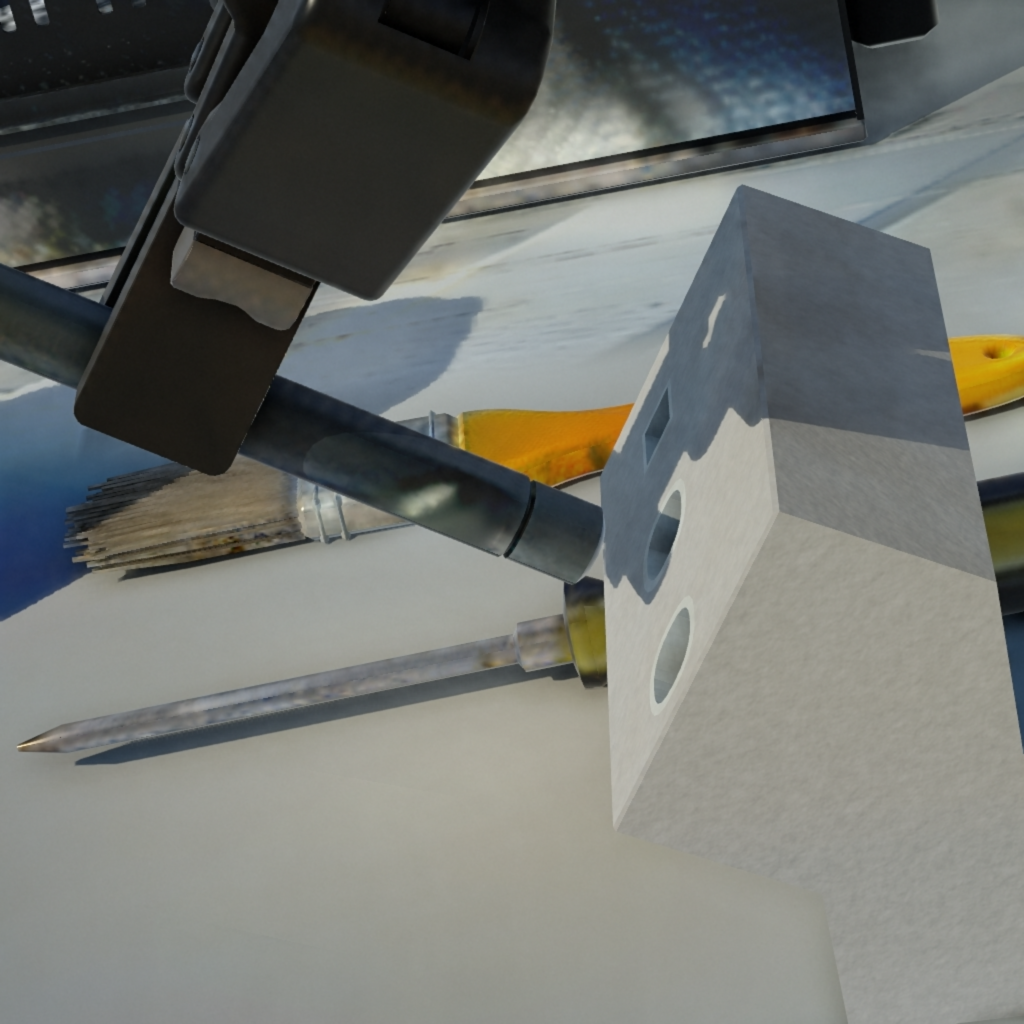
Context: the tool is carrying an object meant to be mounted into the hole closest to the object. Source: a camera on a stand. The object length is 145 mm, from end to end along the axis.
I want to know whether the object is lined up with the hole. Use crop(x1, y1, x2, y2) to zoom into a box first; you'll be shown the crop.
crop(310, 350, 800, 840)
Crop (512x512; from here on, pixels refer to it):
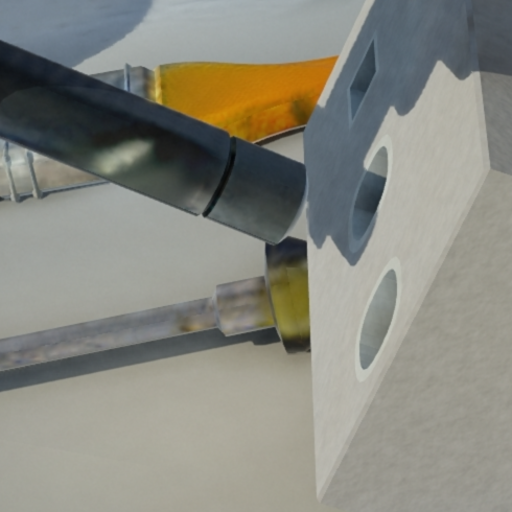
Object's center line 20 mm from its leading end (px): (157, 152)
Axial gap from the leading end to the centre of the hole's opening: 11 mm
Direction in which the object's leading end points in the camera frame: [0.90, 0.36, 0.23]
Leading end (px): (295, 207)
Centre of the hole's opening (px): (370, 193)
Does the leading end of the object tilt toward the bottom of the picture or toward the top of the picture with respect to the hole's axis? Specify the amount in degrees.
Down, 4 deg
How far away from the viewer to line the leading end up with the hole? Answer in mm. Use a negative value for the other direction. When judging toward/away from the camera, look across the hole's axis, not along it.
+8
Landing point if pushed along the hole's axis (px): (373, 232)
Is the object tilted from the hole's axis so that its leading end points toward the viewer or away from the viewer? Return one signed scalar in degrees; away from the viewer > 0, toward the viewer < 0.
+2
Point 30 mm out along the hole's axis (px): (160, 126)
